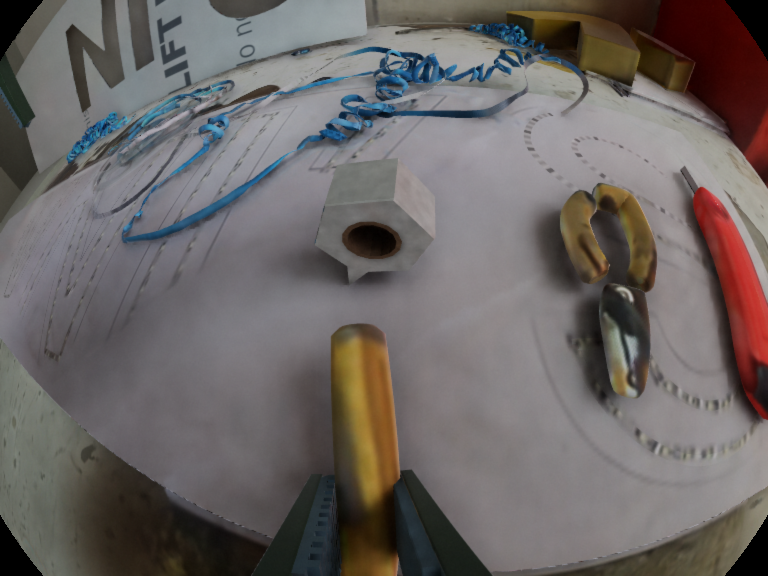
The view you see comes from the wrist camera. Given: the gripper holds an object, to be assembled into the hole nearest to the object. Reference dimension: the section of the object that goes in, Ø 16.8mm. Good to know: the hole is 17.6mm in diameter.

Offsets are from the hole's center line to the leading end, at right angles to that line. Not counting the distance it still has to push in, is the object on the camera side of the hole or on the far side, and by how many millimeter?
On the camera side, 2.5 mm.
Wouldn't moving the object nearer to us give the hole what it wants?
No
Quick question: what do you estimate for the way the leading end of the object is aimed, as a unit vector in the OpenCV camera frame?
[-0.03, -0.94, 0.35]
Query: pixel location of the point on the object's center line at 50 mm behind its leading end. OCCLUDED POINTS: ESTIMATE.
(363, 498)
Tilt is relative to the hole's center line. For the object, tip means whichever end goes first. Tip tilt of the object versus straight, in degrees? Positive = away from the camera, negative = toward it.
-9°
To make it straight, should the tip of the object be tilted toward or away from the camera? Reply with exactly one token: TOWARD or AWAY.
AWAY
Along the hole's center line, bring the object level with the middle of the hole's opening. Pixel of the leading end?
(371, 237)
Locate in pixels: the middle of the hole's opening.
(371, 241)
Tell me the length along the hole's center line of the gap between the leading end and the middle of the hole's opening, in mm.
33.5 mm
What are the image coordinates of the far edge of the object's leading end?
(357, 332)
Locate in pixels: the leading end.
(358, 327)
